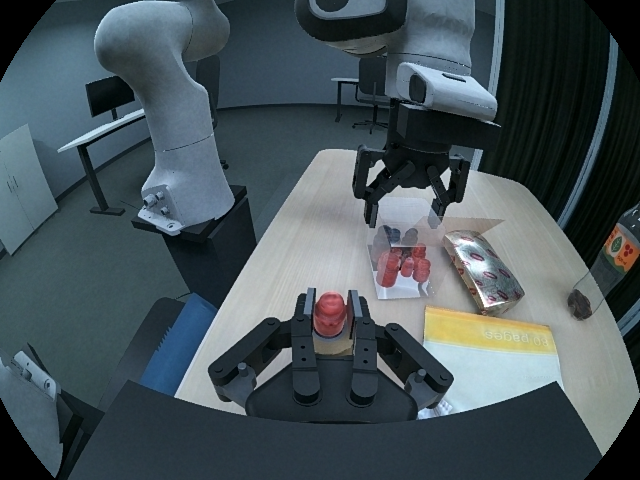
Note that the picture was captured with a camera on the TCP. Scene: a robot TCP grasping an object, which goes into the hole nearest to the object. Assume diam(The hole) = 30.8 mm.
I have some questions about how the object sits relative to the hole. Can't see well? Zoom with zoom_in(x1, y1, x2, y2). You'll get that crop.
zoom_in(280, 260, 380, 360)
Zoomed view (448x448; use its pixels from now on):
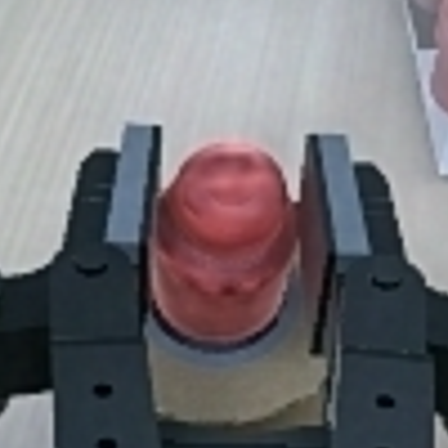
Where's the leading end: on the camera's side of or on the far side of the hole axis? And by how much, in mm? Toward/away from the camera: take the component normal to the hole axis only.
0.3 mm to the camera's side
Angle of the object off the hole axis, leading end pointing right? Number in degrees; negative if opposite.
-1.3
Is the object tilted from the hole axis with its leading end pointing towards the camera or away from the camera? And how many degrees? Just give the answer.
11.8° away
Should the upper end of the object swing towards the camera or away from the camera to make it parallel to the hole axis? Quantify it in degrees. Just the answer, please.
11.8° away
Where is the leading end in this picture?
[218, 281]
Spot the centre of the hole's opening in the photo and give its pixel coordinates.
[216, 292]
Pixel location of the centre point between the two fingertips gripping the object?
[231, 191]
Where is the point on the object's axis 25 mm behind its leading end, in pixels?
[224, 240]
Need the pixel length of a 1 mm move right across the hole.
4.5
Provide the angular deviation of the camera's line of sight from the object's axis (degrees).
19.5
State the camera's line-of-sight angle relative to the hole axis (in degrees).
30.7
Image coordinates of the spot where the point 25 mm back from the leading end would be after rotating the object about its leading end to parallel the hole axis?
[222, 217]
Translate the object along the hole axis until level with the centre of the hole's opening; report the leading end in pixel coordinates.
[218, 294]
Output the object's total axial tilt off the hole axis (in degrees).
11.9
